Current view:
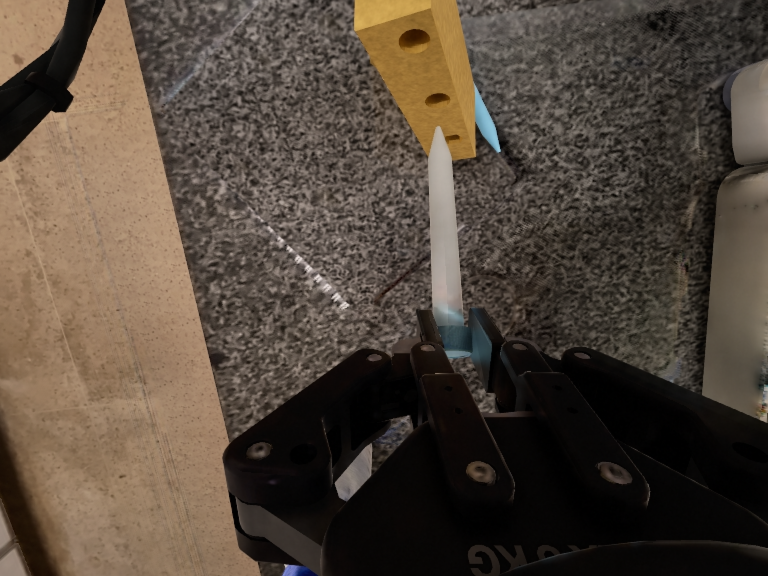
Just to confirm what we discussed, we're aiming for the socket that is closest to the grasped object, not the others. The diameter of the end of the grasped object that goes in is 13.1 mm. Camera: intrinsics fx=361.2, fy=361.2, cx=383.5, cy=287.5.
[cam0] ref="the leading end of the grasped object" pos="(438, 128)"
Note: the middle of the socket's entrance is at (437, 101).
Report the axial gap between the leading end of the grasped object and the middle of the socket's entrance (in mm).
16.9 mm
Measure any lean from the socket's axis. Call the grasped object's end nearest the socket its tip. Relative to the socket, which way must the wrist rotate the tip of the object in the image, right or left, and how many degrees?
Right, 2 degrees
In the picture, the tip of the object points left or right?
left
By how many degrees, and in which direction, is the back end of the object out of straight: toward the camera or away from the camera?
15°, toward the camera
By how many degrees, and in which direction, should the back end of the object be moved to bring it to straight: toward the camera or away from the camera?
15°, away from the camera
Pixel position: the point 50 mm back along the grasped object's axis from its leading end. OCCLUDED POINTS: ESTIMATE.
(441, 200)
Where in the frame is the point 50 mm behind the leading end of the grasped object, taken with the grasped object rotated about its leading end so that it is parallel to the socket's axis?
(438, 211)
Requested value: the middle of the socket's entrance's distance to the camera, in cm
24.3 cm
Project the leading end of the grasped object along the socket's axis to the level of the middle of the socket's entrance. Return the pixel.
(438, 100)
